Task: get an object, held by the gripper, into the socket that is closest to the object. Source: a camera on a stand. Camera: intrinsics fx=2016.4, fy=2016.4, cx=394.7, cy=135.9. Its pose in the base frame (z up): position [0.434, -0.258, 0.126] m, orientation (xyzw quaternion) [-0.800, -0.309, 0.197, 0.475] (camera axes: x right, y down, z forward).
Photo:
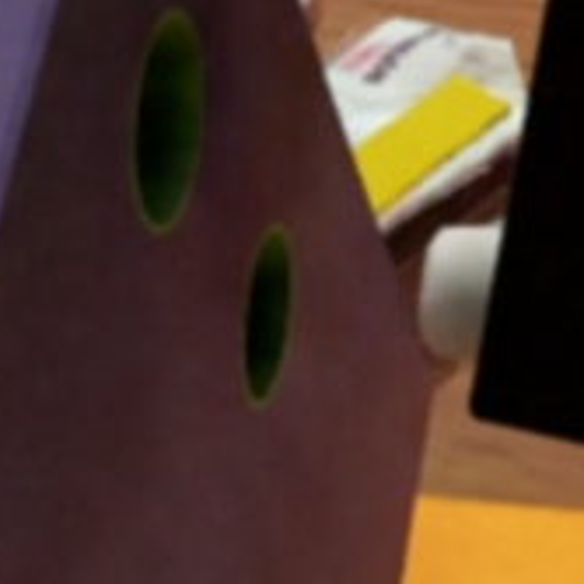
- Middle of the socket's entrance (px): (268, 315)
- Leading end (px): (420, 291)
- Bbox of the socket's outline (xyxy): [244, 230, 290, 401]
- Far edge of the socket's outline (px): (289, 316)
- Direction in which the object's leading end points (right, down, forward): [-0.98, -0.06, 0.20]
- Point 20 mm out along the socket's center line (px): (567, 346)
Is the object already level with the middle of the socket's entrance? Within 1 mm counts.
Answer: No
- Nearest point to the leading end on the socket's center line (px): (422, 331)
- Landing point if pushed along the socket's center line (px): (264, 275)
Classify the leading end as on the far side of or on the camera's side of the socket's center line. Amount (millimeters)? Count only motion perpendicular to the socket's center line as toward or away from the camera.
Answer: 2.2 mm to the camera's side
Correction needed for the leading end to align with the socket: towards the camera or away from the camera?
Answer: Away
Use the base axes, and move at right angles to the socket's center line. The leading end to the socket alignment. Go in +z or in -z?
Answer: -z
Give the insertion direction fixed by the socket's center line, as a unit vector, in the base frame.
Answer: [-0.86, -0.51, 0.00]
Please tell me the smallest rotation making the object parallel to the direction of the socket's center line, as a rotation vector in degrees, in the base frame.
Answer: [-1, 1, 0]
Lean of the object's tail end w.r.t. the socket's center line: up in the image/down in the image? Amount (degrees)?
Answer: 1.3 deg up
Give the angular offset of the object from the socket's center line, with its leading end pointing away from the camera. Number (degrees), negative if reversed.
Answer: 0.5
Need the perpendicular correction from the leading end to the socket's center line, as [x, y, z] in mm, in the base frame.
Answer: [-0.2, 0.4, -3.4]
